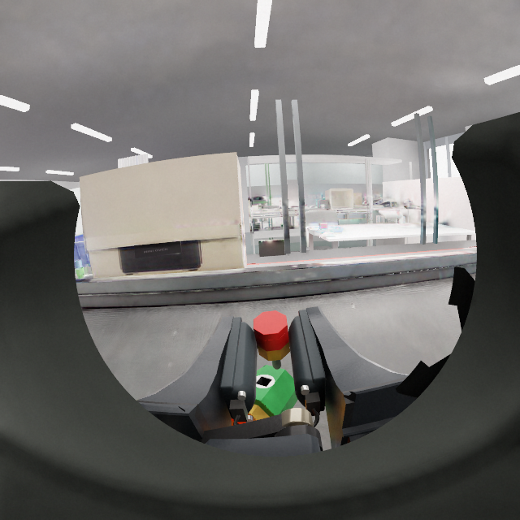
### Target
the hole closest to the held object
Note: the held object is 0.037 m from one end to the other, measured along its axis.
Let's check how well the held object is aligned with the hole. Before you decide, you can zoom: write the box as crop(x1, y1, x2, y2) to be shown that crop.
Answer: crop(220, 300, 320, 400)
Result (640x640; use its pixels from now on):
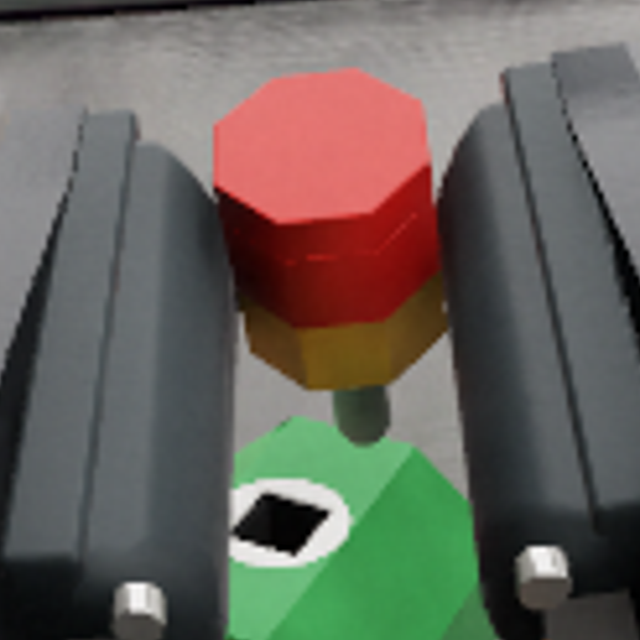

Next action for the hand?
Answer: Swing the held object's top 5° to the right and 17° further from the camera, pivoting on its lower end. Shift the held object 8 mm to the left. Then guide it straight in.

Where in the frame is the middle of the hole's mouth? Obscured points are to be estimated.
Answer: [279, 521]

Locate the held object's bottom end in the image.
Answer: [365, 432]

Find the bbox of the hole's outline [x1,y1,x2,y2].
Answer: [230, 492, 328, 552]

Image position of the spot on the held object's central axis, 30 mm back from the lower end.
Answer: [329, 206]

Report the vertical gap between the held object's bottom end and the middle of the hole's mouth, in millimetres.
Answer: 10 mm

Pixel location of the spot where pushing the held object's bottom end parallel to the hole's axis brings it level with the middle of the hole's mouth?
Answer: [368, 516]
